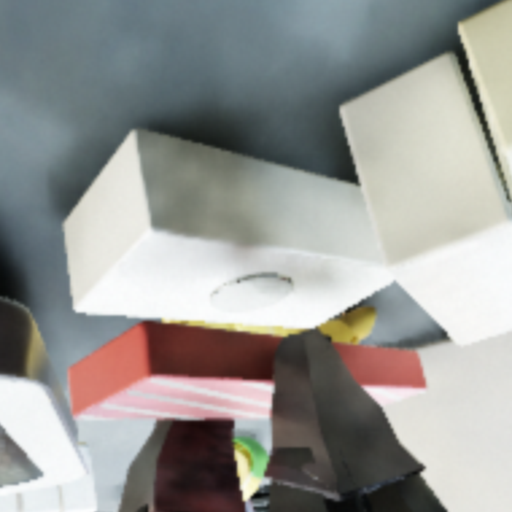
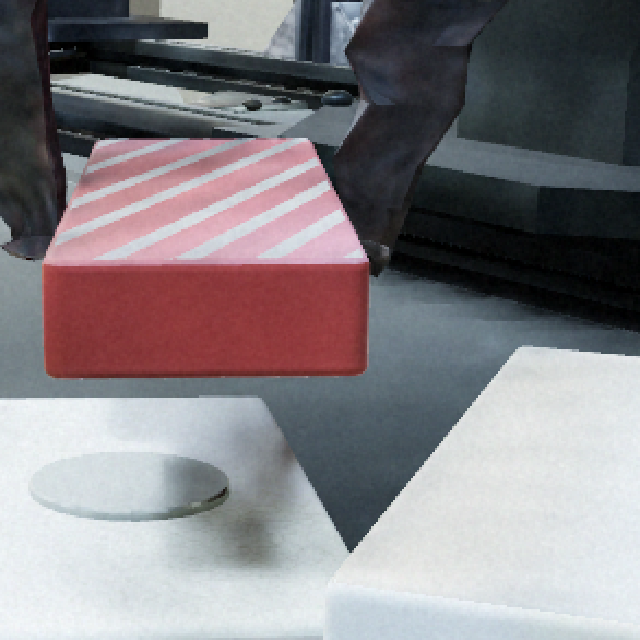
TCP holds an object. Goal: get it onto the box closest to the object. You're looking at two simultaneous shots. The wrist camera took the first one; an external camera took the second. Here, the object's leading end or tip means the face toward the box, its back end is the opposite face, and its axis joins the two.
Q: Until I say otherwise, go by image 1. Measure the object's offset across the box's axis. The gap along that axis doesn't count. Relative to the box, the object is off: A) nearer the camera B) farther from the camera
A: A
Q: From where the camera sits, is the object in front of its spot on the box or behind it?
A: in front
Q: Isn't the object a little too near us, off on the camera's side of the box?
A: Yes
